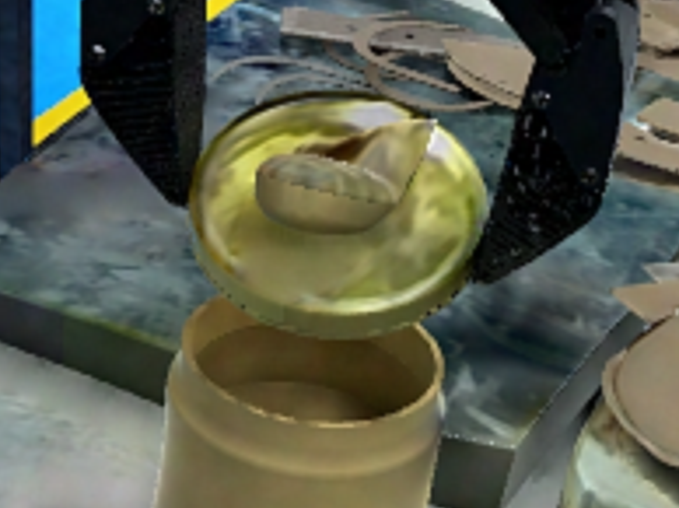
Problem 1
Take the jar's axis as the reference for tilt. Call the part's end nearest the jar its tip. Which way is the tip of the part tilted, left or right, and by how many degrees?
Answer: Right, 3 degrees
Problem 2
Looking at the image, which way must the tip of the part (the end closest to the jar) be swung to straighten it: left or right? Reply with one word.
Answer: left
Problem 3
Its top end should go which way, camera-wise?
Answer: Away from the camera.
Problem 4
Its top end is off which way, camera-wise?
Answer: Toward the camera.
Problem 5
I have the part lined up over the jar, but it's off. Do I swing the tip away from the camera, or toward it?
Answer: Toward the camera.
